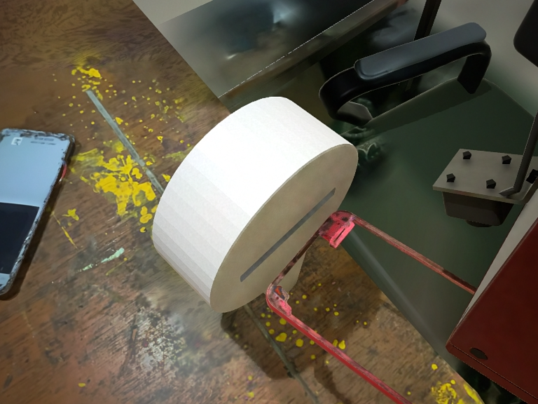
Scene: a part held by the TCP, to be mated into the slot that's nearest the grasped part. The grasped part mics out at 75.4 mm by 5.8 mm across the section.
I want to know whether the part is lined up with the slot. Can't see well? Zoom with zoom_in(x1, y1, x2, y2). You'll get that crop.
zoom_in(180, 74, 510, 404)
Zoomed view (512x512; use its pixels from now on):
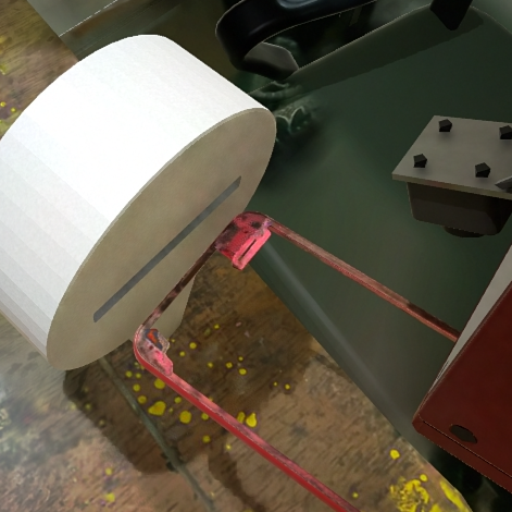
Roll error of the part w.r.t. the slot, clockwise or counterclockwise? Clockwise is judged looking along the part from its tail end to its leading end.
clockwise
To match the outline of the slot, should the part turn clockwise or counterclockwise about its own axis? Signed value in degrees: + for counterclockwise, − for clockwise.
5
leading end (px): [187, 272]
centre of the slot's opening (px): [171, 246]
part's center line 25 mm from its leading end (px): [246, 311]
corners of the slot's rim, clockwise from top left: [92, 314], [242, 174], [239, 186], [94, 323]
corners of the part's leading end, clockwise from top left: [239, 208], [238, 217], [130, 343], [130, 335]
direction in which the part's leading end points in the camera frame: [-0.78, -0.50, 0.37]
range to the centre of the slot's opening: 25.9 cm
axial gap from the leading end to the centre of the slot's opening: 11 mm
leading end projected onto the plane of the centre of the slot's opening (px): [165, 252]
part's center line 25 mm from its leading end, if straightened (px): [240, 318]
